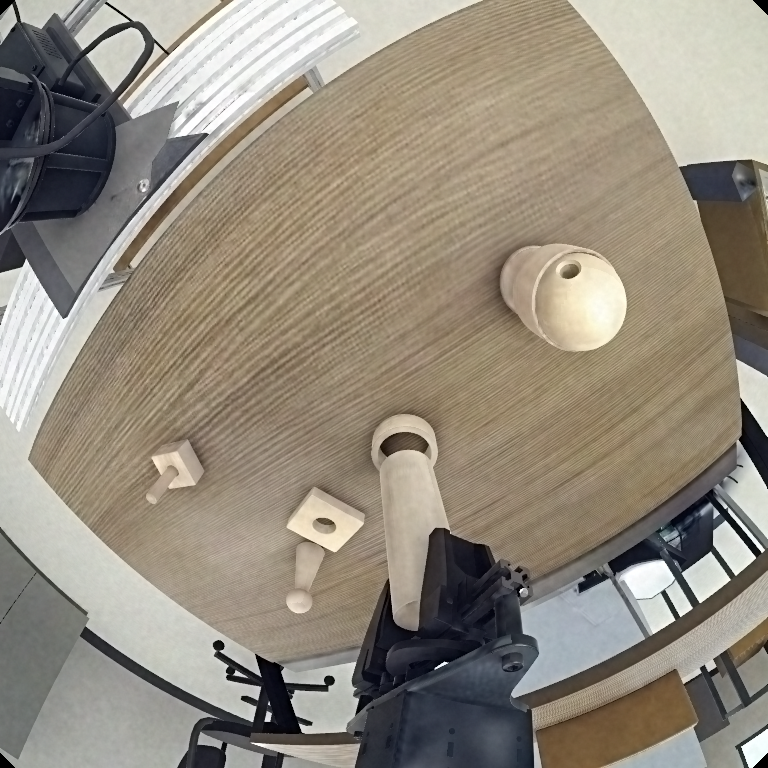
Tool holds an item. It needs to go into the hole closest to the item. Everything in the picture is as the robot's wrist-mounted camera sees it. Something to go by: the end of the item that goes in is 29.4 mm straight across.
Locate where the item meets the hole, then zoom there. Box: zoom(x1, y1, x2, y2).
zoom(260, 330, 530, 600)
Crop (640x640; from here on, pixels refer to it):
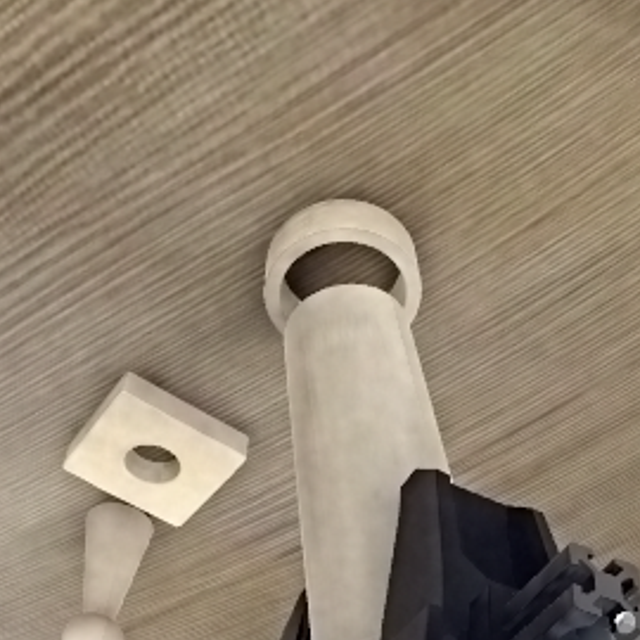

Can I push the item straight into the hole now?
Not yet. Tilt the item's tail end 4.9° left and 3.0° to the near side, pivoting on its leading end. Shift the item 5.7 mm to the far side. Then slide it straight in.
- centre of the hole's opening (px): (342, 296)
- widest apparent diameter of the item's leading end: 126 px
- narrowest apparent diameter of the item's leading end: 95 px
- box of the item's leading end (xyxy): [283, 281, 407, 378]
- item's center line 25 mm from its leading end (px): (359, 406)
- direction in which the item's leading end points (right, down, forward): [-0.07, -0.44, 0.90]
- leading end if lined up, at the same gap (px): (345, 351)
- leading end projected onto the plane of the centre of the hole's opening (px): (343, 278)
